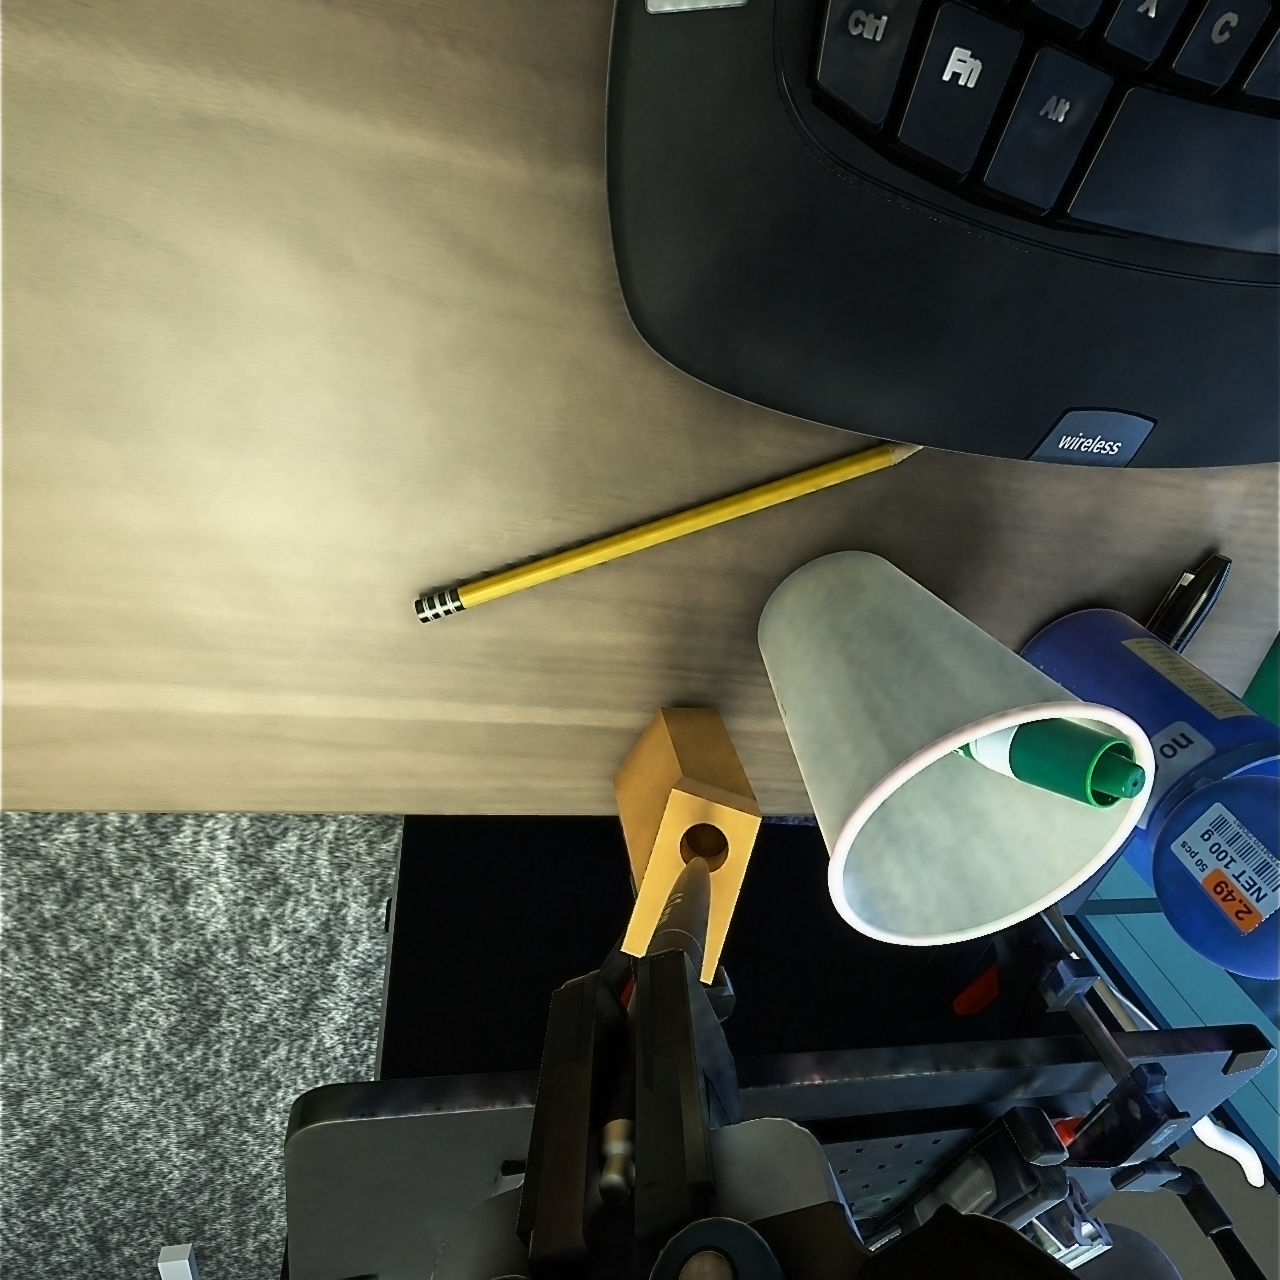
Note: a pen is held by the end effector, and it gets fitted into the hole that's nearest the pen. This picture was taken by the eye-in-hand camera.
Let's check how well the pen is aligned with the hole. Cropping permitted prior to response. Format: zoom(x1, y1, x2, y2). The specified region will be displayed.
zoom(650, 810, 780, 940)
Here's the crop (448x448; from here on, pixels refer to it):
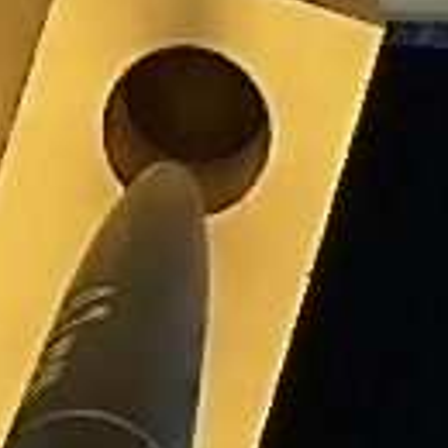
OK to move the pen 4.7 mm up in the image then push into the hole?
No. Swing the pen's rear end 3 degrees up in the image, pivoting on its leading end. Then make that move, and slide it straight in.
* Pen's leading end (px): [167, 193]
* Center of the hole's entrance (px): [186, 131]
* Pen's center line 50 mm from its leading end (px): [116, 390]
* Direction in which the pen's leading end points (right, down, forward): [0.14, 0.05, 0.99]
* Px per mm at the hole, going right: 12.3
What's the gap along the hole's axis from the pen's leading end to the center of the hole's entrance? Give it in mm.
Unclear from nearly end-on: about 0 to 8 mm. A side view would settle it.
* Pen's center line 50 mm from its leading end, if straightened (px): [129, 343]
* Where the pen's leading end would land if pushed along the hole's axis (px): [168, 190]
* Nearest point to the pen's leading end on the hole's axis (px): [185, 134]
